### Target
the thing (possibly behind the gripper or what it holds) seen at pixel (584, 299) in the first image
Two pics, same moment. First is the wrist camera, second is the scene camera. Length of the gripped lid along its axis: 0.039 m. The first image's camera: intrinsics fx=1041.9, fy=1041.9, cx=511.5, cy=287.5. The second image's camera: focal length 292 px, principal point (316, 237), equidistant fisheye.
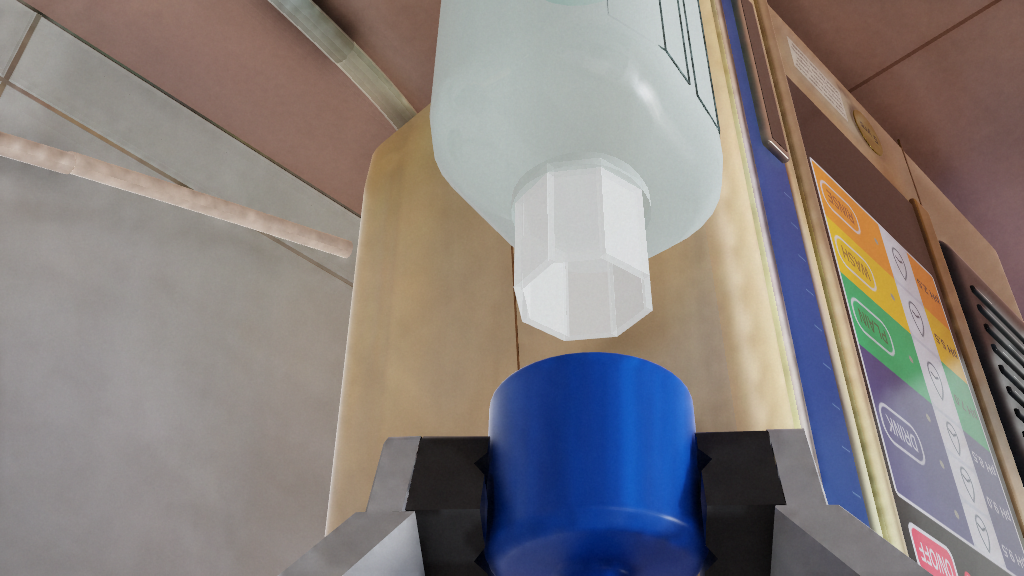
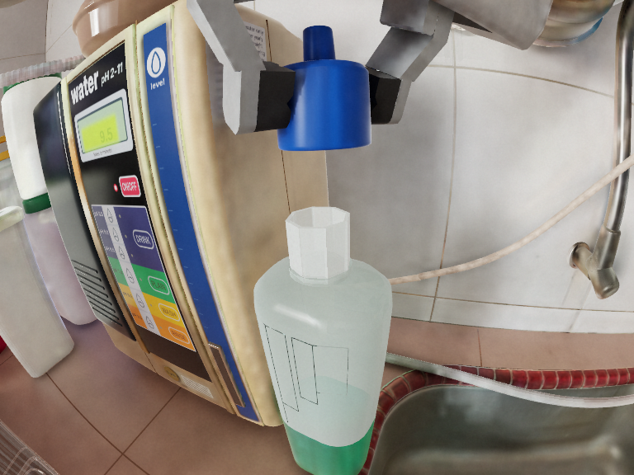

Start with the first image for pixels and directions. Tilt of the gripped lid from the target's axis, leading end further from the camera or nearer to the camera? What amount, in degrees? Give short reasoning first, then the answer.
If it were straight, the gripped lid would be seen about 57° from end-on
It's seen about 58° from end-on
Its back end leans 58 - 57 = 1° further from the camera, so its leading end points nearer to the camera
Answer: nearer, 1 degree
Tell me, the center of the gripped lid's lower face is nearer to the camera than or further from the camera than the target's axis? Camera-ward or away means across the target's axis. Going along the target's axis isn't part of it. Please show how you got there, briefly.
The first image: leading end at (590, 406), target at (584, 299)
The second image: leading end at (324, 145), target at (318, 216)
Let g be the gap along the axis, d the offset away from the first image's camera, and s the offset to the right in the first image
s ≈ 0.4 mm
In the first image it looks 15.5 mm out along the axis: 0.78 g + 0.63 d = 15.5
In the second image it looks 3.3 mm across the axis (right is positive): -0.48 d - 0.88 s = 3.3
Solving: g = 26.0 mm, d = -7.6 mm
Answer: nearer
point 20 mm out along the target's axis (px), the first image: (587, 400)
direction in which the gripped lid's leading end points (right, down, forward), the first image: [0.02, -0.79, 0.62]
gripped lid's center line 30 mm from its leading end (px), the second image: (318, 52)
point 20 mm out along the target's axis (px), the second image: (315, 161)
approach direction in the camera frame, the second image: [0.05, 0.91, 0.41]
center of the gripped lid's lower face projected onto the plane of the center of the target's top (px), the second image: (328, 223)
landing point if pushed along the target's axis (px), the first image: (585, 268)
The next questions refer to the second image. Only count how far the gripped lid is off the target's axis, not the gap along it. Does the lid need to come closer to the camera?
No.
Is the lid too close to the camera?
Yes.
